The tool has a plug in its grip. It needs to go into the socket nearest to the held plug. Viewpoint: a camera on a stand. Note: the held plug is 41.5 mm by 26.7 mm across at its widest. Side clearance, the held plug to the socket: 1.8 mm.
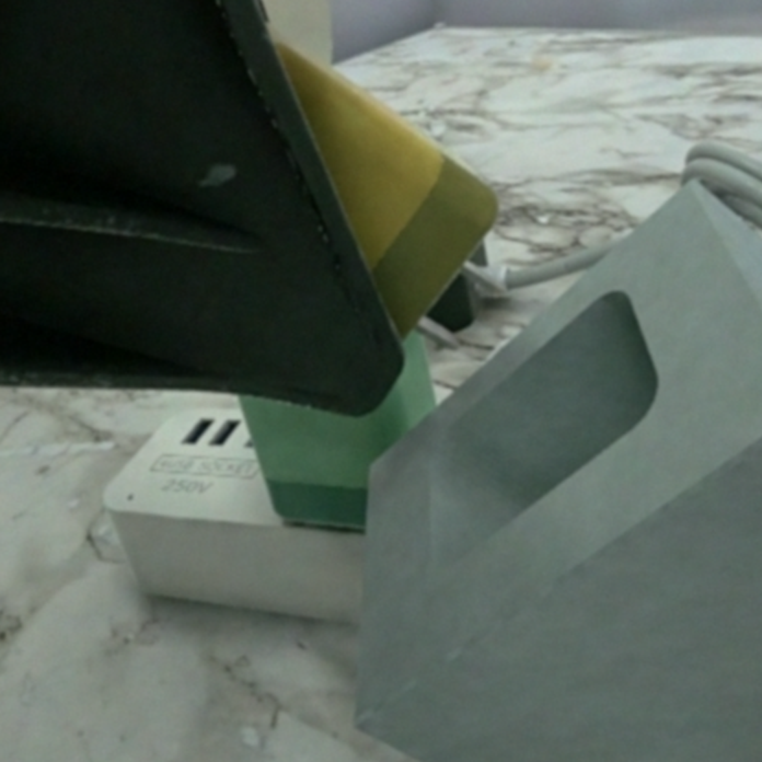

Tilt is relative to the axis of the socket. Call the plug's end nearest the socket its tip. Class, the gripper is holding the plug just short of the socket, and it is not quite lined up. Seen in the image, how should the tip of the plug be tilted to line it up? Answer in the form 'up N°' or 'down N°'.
down 5°
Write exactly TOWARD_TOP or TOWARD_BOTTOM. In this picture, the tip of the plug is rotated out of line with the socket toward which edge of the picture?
TOWARD_TOP
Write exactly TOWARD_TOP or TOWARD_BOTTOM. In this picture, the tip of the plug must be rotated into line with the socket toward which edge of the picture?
TOWARD_BOTTOM
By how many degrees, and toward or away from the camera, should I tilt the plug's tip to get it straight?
11 degrees, toward the camera.
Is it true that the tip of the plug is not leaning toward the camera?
Yes
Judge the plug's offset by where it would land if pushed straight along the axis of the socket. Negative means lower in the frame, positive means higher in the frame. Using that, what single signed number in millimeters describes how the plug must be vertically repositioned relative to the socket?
-9.8 mm
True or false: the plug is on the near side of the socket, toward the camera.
False
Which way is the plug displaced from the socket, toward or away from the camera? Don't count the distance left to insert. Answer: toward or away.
away
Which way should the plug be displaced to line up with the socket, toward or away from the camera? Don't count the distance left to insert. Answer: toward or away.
toward
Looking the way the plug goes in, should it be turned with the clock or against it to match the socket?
With it
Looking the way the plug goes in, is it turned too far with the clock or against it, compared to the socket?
Against it
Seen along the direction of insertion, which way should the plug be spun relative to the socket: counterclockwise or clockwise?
It should be spun clockwise.
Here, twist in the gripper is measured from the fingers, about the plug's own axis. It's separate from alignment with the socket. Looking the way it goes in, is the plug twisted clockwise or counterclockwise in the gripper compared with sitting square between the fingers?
It's twisted counterclockwise in the gripper.
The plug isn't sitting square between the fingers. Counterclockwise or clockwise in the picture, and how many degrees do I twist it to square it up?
Clockwise, 6°
